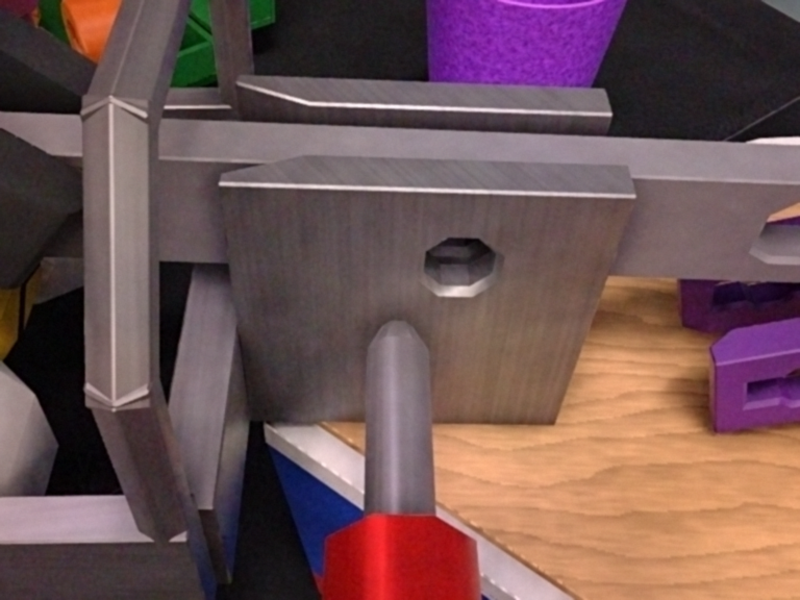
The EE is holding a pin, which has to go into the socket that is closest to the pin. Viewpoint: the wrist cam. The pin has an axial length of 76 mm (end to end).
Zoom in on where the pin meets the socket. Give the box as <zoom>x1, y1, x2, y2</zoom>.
<zoom>240, 180, 600, 540</zoom>
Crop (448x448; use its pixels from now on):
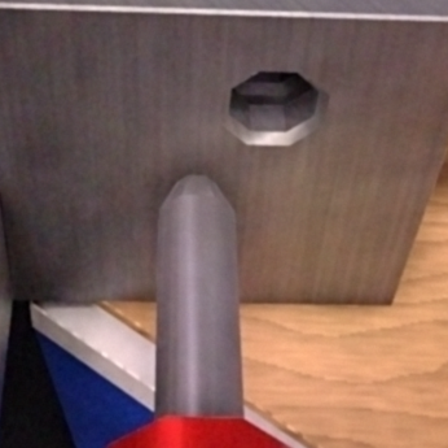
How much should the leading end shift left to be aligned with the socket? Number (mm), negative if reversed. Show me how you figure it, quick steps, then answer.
Leading end at (195, 186), socket at (274, 109)
Gap along the axis ≈ 3.0 mm
Pushed straight in, it lands at (195, 165)
Its miss has a component of 81.4 px left
Scale that way ≈ 9.24 px/mm
Offset = 81.4 / 9.24 = 8.8 mm
Answer: -8.8
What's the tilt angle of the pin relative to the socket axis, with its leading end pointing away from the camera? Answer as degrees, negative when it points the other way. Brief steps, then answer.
If it were straight, the pin would be seen about 52° from end-on
It's seen about 47° from end-on
Its rear end leans 52 - 47 = 5° toward the camera, so its leading end points away from the camera
Answer: 5
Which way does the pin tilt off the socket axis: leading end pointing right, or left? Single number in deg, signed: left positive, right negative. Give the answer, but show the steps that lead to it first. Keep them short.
Leading end at (195, 186)
30 mm back along its center line: (198, 430)
If it were straight, that would be at (199, 444)
The difference has a component of 0.9 px right
At about 11.04 px/mm, that's 0.9 / 11.04 = 0.1 mm
Its rear end leans asin(0.1 / 30) = 0° that way
Answer: 0
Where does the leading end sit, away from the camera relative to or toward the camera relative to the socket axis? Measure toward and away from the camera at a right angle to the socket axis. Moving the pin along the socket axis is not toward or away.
away
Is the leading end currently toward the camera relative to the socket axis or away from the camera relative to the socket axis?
away
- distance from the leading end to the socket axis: 12.4 mm
